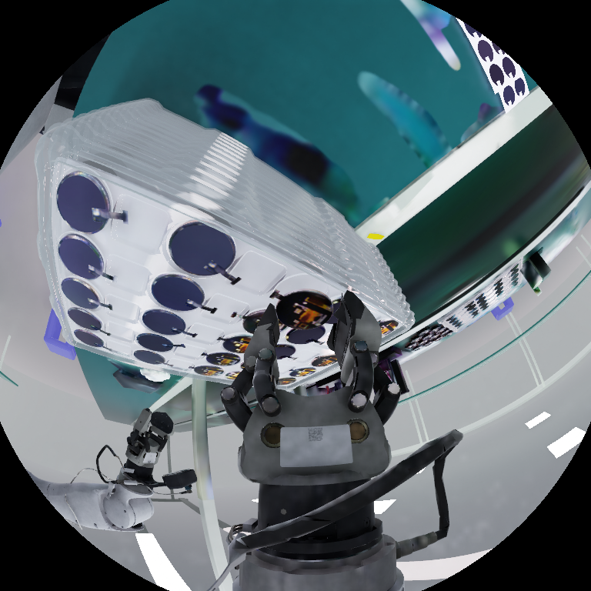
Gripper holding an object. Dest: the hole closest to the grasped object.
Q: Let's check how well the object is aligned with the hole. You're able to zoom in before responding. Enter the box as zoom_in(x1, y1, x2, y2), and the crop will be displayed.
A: zoom_in(230, 250, 350, 370)
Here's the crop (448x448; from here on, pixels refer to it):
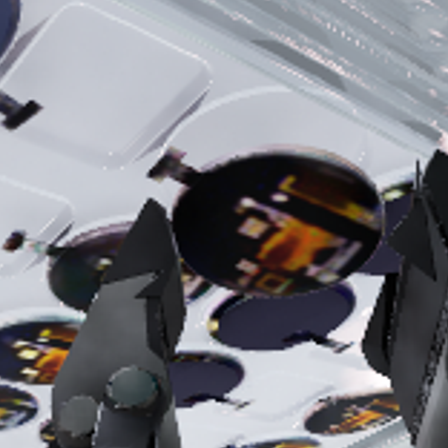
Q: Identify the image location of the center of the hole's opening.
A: [266, 168]
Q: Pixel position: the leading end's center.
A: [277, 221]
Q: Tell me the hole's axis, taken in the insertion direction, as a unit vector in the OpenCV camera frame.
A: [-0.15, -0.78, 0.61]
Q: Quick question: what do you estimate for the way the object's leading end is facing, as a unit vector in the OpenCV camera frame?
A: [-0.01, -0.69, 0.72]
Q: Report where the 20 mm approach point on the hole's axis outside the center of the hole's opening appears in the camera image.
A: [282, 242]
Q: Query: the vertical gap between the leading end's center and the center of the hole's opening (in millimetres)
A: 14.9 mm
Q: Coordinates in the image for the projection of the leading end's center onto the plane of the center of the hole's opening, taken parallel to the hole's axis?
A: [265, 167]
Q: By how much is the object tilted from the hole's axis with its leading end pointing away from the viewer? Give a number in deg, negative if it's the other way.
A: 9
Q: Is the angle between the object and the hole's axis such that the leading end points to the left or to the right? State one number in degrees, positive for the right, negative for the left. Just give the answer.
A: 7
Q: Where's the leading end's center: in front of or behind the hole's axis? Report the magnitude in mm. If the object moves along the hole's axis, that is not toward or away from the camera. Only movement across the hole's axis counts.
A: in front, 0.5 mm
